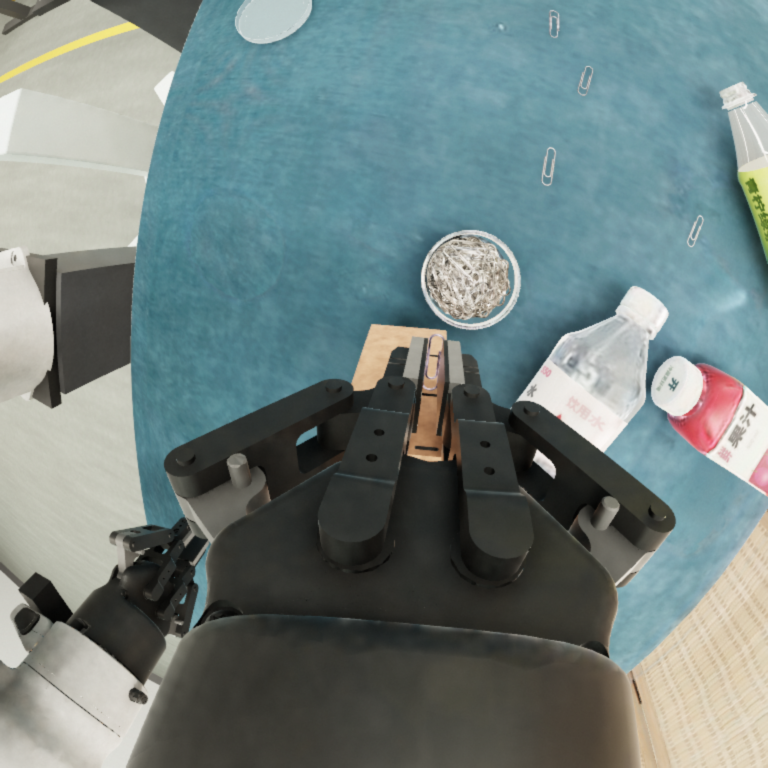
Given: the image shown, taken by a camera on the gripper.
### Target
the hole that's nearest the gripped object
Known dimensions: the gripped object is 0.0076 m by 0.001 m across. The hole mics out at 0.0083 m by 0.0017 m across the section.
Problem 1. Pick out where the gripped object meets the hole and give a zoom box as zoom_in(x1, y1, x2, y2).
zoom_in(380, 310, 480, 410)
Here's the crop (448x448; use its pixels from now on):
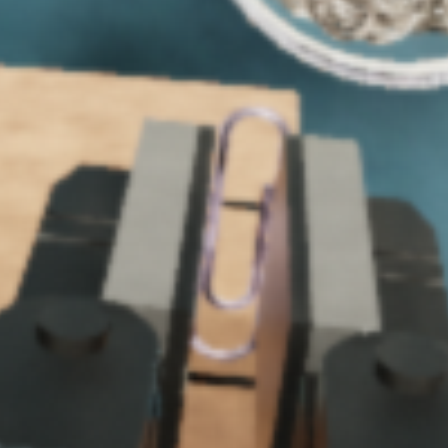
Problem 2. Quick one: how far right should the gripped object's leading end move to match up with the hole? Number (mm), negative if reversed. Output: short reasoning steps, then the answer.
Leading end at (220, 359), hole at (222, 380)
Gap along the axis ≈ 2.5 mm
Pushed straight in, it lands at (218, 379)
Its miss has a component of 4.7 px left
Scale that way ≈ 9.99 px/mm
Offset = 4.7 / 9.99 = 0.5 mm
Answer: 0.5
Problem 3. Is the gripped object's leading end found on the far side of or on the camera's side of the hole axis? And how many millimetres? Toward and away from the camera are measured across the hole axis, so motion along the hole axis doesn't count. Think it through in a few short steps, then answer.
Leading end at (220, 359), hole at (222, 380)
Gap along the axis ≈ 2.5 mm
Pushed straight in, it lands at (218, 379)
Its miss has a component of 0.3 px away from the camera
Scale that way ≈ 6.1 px/mm
Offset = 0.3 / 6.1 = 0.0 mm
Answer: 0.0 mm
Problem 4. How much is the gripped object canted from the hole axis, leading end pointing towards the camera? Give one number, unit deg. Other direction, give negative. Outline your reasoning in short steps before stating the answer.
If it were straight, the gripped object would be seen about 53° from end-on
It's seen about 52° from end-on
Its tail end leans 53 - 52 = 1° towards the camera, so its leading end points away from the camera
Answer: -1
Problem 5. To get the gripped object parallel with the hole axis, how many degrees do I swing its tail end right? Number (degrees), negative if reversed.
-1
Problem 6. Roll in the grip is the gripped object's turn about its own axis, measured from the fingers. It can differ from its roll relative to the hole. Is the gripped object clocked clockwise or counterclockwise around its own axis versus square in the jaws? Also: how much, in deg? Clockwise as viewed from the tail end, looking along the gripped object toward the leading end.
counterclockwise, 1°
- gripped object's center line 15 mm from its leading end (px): (237, 234)
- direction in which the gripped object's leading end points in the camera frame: [-0.04, 0.80, 0.60]
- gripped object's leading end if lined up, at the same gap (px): (225, 360)
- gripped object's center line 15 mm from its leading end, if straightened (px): (234, 233)
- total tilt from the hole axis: 1°
